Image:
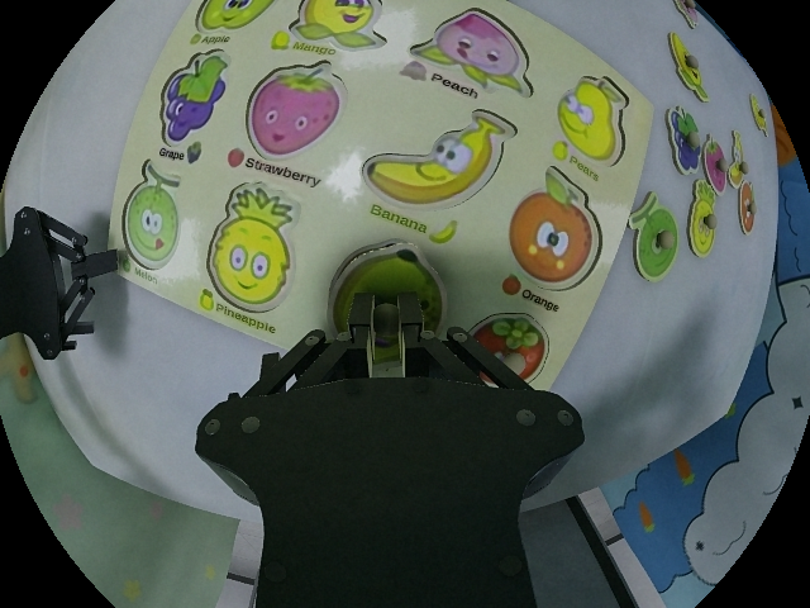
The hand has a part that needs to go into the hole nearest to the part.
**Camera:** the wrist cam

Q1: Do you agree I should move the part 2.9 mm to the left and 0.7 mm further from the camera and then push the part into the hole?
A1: Yes. It's already straight, so go ahead.
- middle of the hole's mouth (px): (381, 299)
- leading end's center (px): (387, 309)
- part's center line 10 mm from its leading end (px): (387, 319)
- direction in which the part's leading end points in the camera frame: [-0.06, -0.33, 0.94]
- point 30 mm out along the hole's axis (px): (379, 323)
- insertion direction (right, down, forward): [-0.06, -0.30, 0.95]
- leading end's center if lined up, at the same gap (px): (380, 311)
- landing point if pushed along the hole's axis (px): (387, 298)
